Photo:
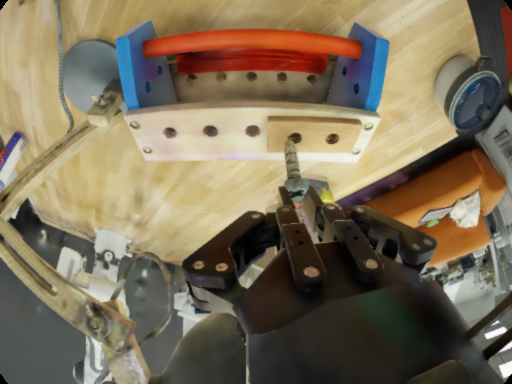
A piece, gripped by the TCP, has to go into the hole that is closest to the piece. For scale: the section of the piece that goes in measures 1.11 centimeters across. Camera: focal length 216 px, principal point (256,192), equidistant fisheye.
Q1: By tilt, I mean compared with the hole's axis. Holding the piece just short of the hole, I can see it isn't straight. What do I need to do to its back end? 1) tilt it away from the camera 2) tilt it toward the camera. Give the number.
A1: 2

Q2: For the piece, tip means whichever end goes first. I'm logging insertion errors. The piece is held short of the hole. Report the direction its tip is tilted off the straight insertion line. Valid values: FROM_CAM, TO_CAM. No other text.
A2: TO_CAM

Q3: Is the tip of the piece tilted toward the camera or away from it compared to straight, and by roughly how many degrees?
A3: Toward the camera, 5°

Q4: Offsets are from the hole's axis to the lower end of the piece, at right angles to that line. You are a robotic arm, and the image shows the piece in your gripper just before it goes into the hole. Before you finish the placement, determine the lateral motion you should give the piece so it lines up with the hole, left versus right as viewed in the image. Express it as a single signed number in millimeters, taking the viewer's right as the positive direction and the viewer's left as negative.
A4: +6.0 mm

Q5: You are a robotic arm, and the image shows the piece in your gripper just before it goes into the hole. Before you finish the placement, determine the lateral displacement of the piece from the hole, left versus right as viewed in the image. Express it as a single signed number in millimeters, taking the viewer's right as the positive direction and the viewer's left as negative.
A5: -6.0 mm
